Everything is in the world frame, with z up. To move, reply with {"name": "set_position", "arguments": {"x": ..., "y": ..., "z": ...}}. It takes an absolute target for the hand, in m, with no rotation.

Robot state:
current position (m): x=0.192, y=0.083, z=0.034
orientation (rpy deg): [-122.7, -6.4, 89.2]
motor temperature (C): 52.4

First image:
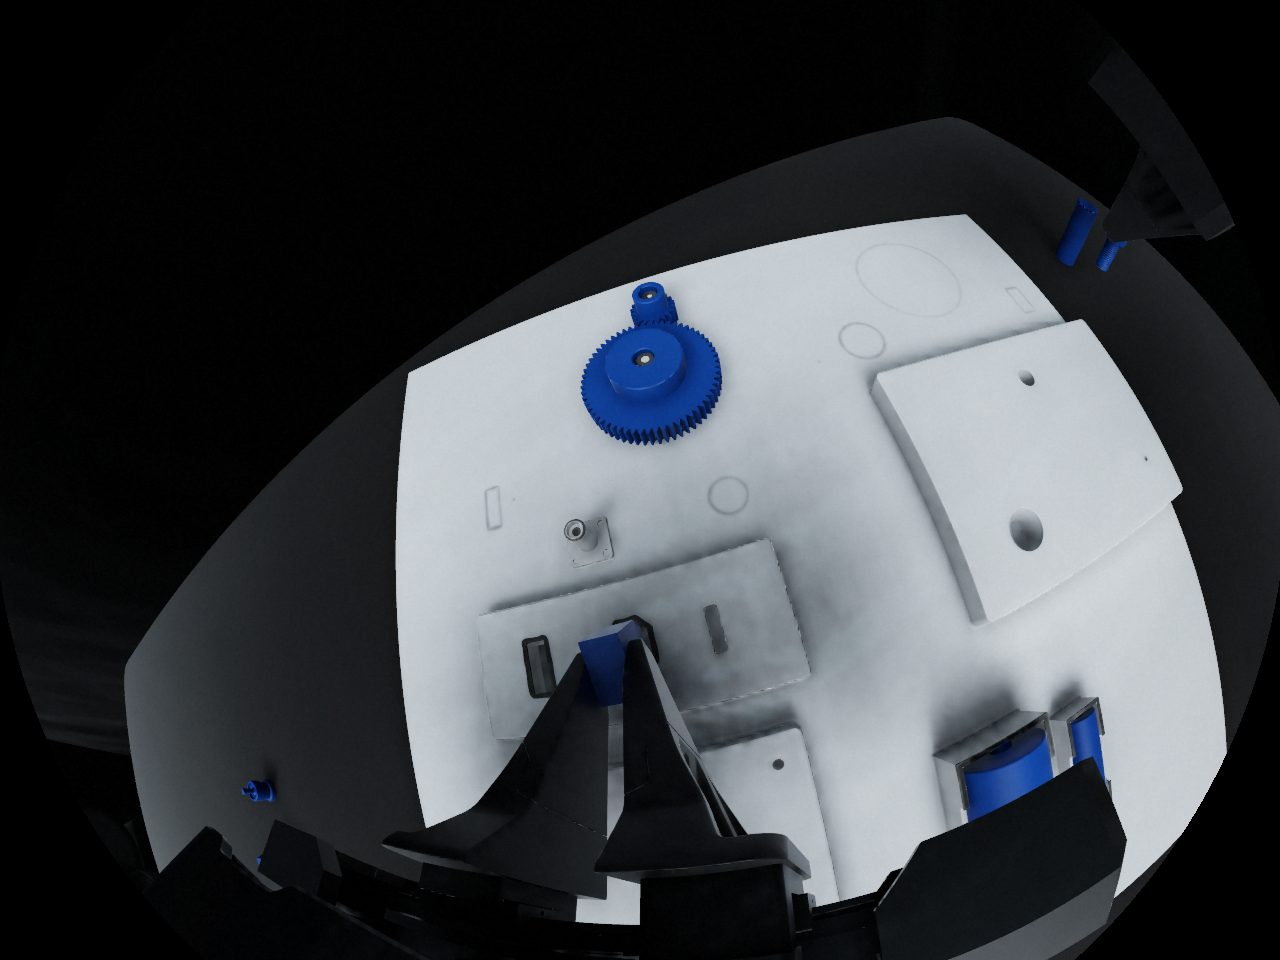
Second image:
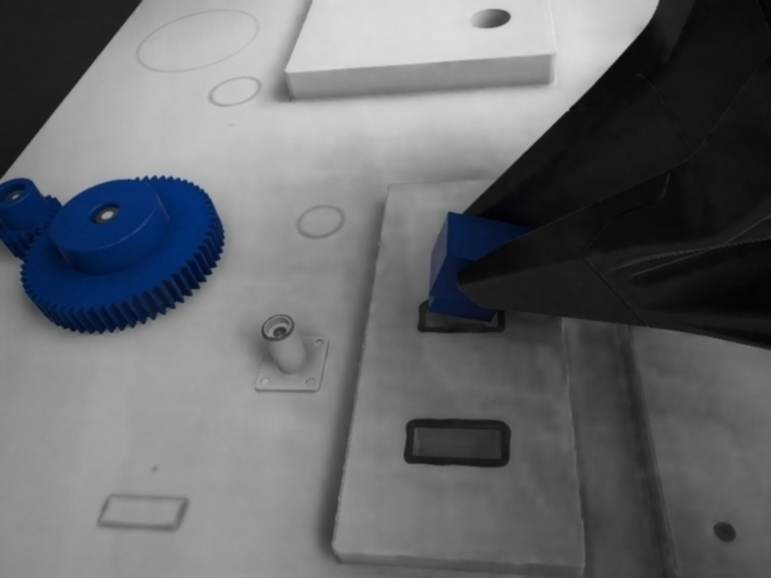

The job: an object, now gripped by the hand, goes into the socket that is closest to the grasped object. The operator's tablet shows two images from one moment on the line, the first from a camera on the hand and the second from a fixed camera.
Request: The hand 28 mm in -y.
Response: {"name": "set_position", "arguments": {"x": 0.192, "y": 0.055, "z": 0.034}}
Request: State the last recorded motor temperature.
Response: 52.4 C
